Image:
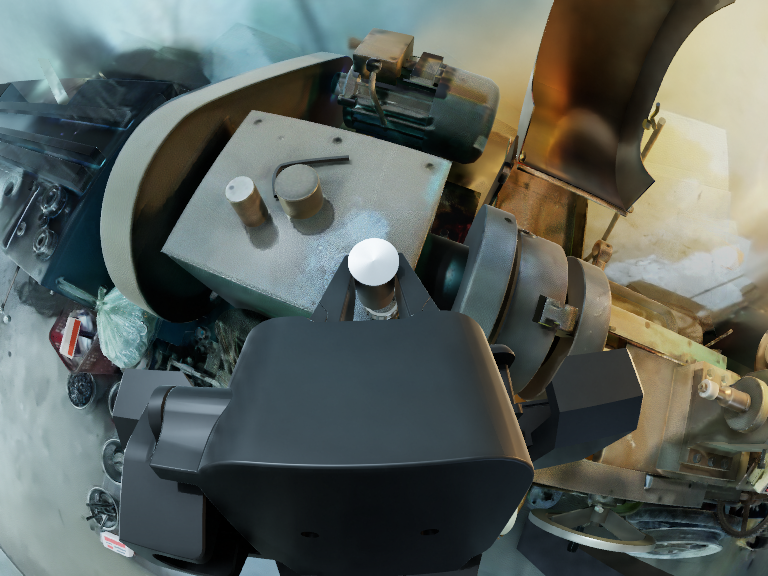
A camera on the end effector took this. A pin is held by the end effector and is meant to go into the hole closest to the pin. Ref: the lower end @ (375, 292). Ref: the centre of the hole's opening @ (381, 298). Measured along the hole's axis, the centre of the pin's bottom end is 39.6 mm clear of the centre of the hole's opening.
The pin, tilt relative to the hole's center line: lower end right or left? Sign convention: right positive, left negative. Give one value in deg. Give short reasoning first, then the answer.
Lower end at (375, 292)
30 mm back along its center line: (374, 273)
If it were straight, that would be at (375, 273)
The difference has a component of 1.5 px left
At about 2.16 px/mm, that's 1.5 / 2.16 = 0.7 mm
Its tail end leans asin(0.7 / 30) = 1° that way, so its lower end points right
Answer: 1
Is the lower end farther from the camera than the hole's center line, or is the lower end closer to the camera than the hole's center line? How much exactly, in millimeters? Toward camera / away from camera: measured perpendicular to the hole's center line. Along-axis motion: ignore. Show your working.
Lower end at (375, 292), hole at (381, 298)
Gap along the axis ≈ 39.6 mm
Pushed straight in, it lands at (375, 310)
Its miss has a component of 12.7 px closer to the camera
Scale that way ≈ 1.49 px/mm
Offset = 12.7 / 1.49 = 8.5 mm
Answer: closer, 8.5 mm
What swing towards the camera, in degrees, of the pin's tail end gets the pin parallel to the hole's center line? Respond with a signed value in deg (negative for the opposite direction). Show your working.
Lower end at (375, 292)
30 mm back along its center line: (374, 273)
If it were straight, that would be at (375, 273)
The difference has a component of 0.4 px closer to the camera
At about 2.03 px/mm, that's 0.4 / 2.03 = 0.2 mm
Its tail end leans asin(0.2 / 30) = 0° that way
Answer: 0
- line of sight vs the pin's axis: 17°
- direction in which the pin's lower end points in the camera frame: [0.00, 0.30, 0.95]
